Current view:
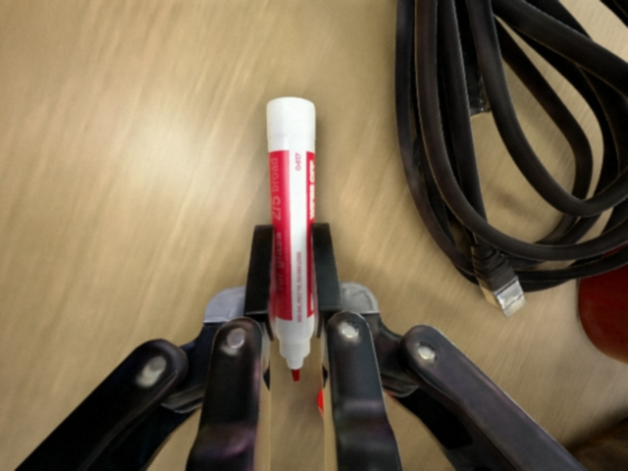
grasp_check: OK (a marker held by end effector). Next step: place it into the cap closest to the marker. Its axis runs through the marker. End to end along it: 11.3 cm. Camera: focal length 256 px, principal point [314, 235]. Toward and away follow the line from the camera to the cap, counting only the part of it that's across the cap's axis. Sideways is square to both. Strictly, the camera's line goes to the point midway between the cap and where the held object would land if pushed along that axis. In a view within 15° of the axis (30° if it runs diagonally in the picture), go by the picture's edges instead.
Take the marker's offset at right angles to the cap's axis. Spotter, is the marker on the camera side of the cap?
Yes
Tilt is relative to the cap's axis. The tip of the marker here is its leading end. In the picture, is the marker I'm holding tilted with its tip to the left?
Yes
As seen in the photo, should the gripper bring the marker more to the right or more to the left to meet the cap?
It should bring it more to the right.
